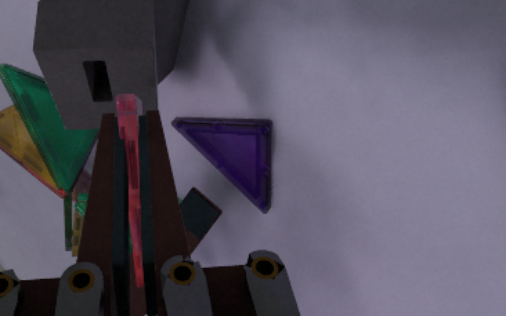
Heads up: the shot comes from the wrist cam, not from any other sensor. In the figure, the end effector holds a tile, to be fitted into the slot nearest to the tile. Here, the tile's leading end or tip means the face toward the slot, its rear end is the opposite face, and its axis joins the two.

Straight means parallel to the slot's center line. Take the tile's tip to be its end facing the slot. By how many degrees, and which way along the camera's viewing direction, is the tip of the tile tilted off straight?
23° away from the camera

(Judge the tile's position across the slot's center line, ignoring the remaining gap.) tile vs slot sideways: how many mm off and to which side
16 mm, right

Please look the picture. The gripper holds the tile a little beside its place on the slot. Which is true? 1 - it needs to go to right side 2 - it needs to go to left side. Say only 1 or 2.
2

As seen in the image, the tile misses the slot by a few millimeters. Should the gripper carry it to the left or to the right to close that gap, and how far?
To the left, 16 mm

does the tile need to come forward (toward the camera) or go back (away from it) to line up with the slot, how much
back, 3 mm

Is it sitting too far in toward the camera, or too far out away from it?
Too far in toward the camera
